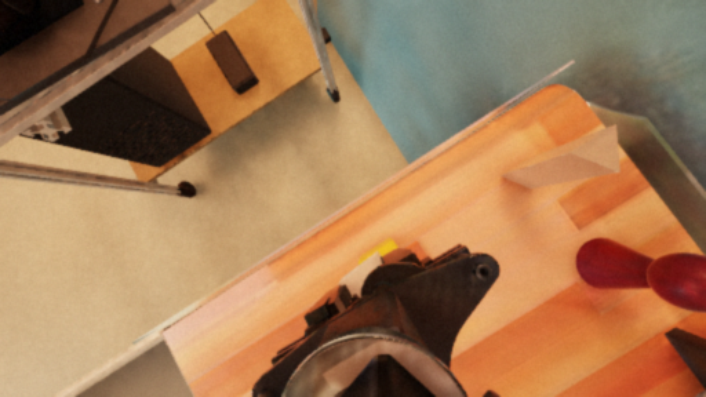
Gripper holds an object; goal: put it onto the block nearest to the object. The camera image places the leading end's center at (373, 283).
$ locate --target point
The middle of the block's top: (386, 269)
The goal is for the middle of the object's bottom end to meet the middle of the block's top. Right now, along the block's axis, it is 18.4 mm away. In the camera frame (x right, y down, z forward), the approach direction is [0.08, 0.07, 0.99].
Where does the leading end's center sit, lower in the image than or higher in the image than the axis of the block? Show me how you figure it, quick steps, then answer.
Leading end at (373, 283), block at (386, 269)
Gap along the axis ≈ 18.4 mm
Pushed straight on, it lands at (373, 276)
Its miss has a component of 7.3 px toward the bottom of the picture
Scale that way ≈ 1.47 px/mm
Offset = 7.3 / 1.47 = 5.0 mm
Final answer: Lower
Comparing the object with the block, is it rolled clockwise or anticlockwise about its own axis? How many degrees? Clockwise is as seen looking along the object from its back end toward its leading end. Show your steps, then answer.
Across its leading end, its midline runs from (355, 297) to (391, 269)
Matched to the block, that would run from (354, 295) to (393, 271)
So it's rolled about 5° anticlockwise
Final answer: 5 deg anticlockwise
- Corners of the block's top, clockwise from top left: (357, 262), (393, 239), (416, 276), (380, 299)
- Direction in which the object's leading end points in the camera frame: [0.10, 0.08, 0.99]
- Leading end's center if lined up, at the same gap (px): (388, 275)
